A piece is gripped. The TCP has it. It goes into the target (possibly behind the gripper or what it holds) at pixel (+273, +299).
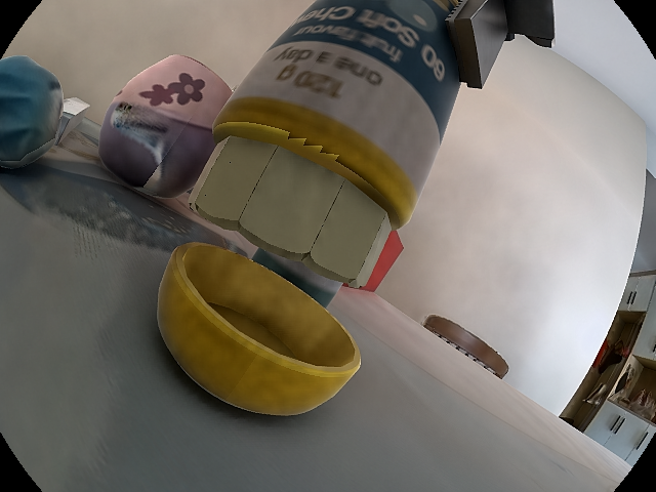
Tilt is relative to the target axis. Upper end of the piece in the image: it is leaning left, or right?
left
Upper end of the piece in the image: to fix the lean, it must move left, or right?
right
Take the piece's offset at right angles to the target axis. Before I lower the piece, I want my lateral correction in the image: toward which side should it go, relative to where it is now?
The right.
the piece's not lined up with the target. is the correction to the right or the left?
to the right
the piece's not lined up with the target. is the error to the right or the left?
to the left
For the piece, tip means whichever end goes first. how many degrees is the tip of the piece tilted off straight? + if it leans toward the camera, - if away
+6°
